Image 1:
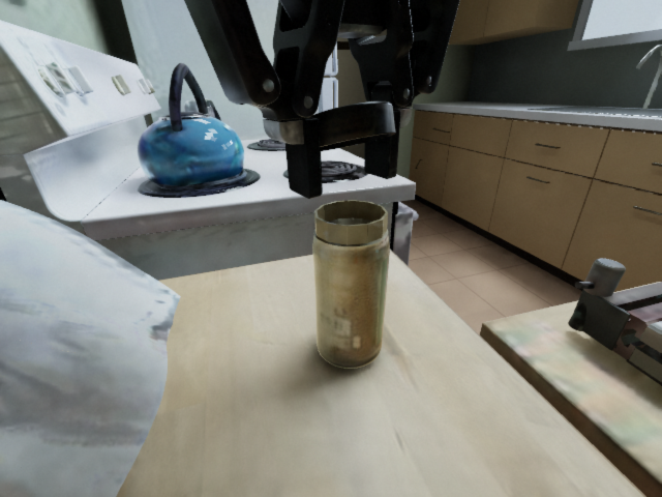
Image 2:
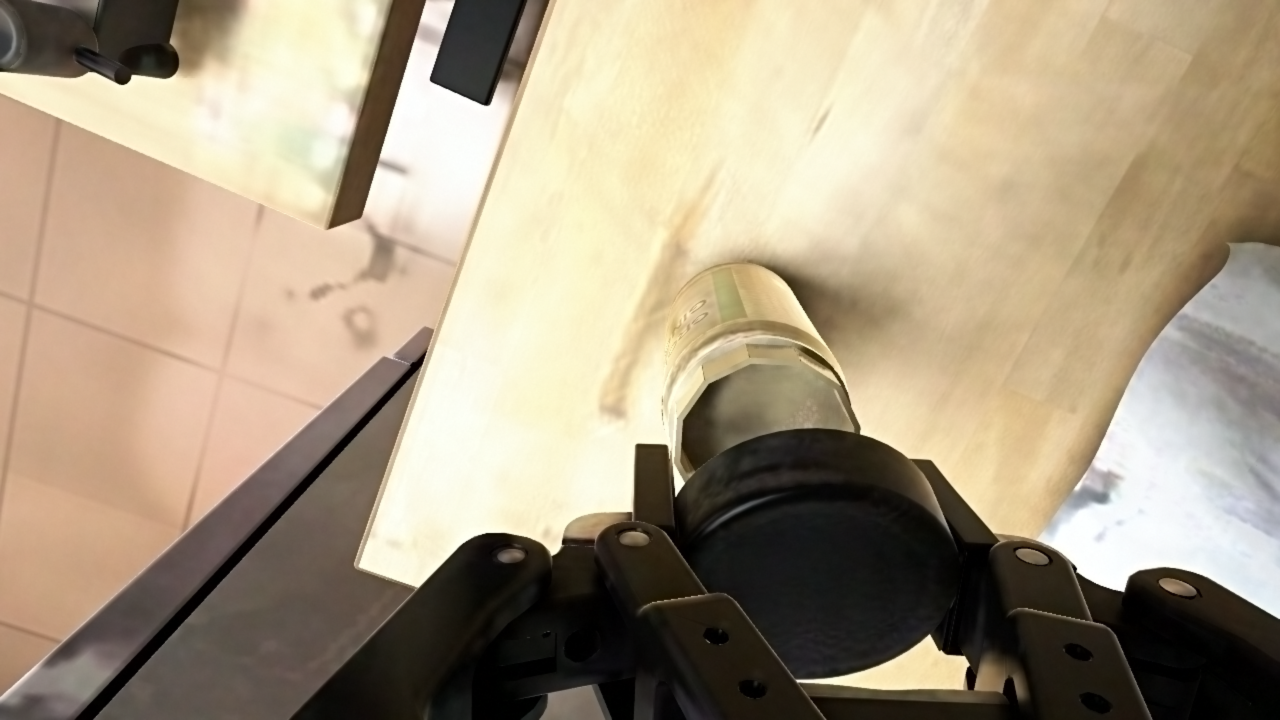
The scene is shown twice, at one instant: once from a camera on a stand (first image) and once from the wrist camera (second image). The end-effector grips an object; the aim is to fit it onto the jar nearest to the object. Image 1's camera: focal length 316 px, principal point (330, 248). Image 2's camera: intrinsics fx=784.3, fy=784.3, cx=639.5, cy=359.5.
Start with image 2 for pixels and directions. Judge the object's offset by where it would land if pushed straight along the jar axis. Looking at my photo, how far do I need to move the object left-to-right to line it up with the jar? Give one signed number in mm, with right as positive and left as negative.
-1.1 mm
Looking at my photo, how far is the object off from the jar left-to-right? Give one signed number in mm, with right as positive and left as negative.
+1.1 mm
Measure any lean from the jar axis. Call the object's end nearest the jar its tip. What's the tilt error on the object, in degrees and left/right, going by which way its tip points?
5° right
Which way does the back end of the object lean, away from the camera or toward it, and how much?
Away from the camera, 14 degrees.
